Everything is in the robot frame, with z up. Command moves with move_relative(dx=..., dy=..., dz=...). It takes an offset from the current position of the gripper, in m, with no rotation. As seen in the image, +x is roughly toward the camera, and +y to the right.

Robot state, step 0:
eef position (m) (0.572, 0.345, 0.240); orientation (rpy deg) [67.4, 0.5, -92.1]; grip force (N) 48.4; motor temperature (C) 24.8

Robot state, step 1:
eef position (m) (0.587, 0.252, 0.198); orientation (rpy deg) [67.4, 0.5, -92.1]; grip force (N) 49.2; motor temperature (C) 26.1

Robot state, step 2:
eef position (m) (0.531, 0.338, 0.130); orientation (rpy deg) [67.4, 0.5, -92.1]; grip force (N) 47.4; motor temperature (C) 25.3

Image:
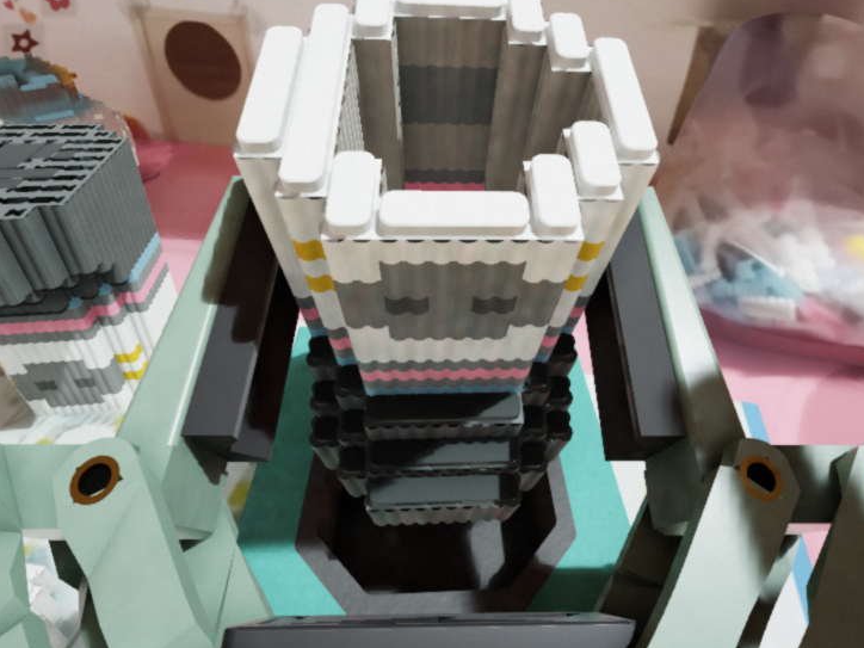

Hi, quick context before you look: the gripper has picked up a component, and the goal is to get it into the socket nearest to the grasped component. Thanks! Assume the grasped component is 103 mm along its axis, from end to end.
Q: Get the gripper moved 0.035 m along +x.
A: move_relative(dx=0.035, dy=0.000, dz=0.000)
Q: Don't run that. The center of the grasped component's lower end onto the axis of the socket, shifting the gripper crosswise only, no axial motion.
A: move_relative(dx=0.009, dy=-0.001, dz=0.000)
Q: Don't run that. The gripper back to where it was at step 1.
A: move_relative(dx=0.056, dy=-0.086, dz=0.068)
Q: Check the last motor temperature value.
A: 25.3 C
